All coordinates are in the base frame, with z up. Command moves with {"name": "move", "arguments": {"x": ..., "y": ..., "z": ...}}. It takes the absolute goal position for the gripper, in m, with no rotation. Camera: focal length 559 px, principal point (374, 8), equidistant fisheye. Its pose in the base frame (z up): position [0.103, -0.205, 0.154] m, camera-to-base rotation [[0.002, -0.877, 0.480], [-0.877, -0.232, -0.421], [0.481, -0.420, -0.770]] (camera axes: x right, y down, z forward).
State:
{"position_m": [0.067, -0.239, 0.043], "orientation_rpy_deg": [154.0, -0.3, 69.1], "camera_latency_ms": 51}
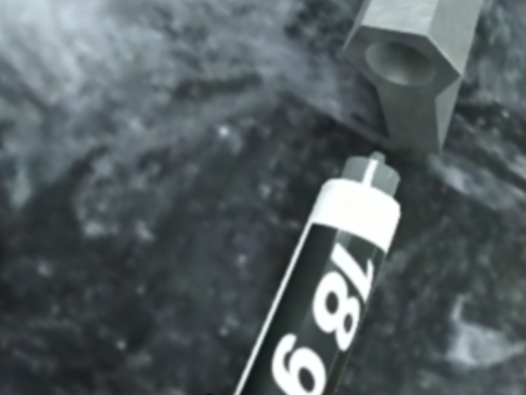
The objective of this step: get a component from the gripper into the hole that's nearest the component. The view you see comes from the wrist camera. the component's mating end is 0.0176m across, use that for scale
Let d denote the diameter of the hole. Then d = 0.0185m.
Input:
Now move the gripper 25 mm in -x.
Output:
{"name": "move", "arguments": {"x": 0.042, "y": -0.239, "z": 0.043}}
